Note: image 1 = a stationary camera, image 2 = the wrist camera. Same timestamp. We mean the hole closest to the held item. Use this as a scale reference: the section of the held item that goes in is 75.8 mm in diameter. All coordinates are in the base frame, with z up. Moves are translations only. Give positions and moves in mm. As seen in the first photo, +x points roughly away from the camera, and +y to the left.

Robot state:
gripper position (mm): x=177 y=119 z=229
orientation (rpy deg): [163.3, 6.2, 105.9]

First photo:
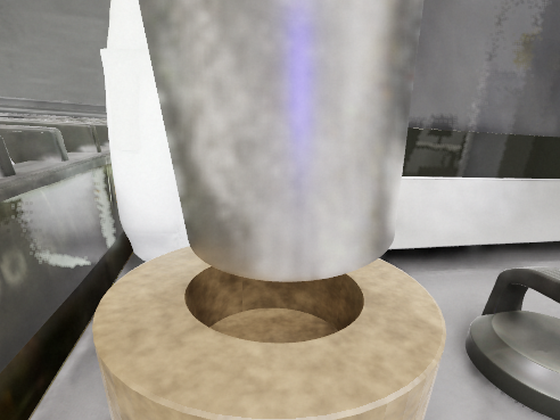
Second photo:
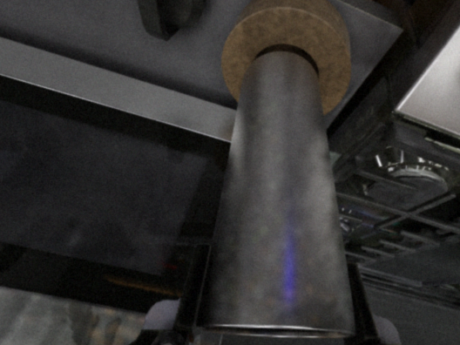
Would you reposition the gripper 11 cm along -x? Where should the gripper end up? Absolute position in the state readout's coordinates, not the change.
x=67 y=119 z=229
